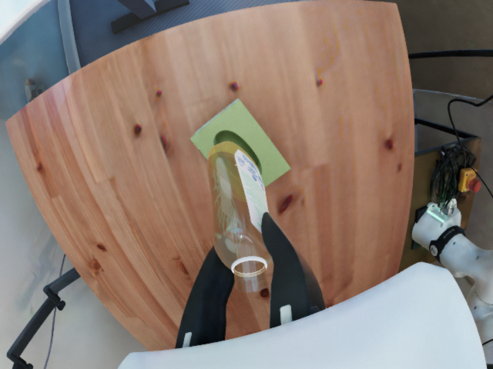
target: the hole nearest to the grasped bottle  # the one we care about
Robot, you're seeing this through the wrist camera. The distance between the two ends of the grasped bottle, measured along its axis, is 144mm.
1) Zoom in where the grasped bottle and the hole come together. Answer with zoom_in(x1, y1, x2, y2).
zoom_in(70, 60, 320, 310)
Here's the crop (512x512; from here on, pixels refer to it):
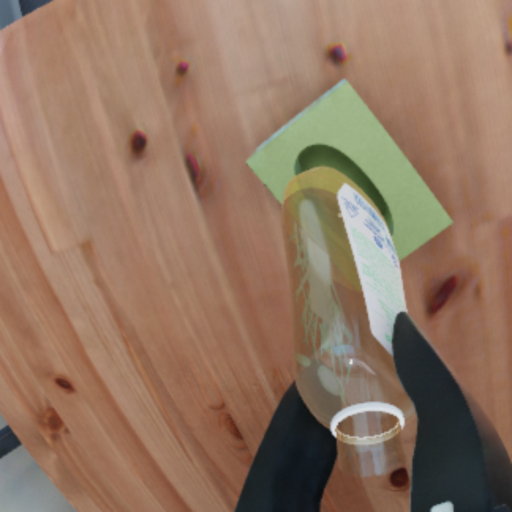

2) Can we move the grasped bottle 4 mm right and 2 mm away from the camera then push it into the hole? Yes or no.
No. Tilt the grasped bottle's tail end 16.0 degrees toward the camera, pivoting on its leading end. Then make that move, and guide it straight in.

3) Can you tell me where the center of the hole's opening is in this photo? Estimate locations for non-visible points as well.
(345, 199)

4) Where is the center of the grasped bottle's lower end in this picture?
(339, 212)

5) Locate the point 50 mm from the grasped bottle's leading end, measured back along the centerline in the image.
(347, 273)

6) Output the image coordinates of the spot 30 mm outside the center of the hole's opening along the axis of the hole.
(347, 214)

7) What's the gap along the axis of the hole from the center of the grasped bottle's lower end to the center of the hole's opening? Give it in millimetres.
Hard to tell from this far: probably 9 to 38 mm. A closer look would settle it.
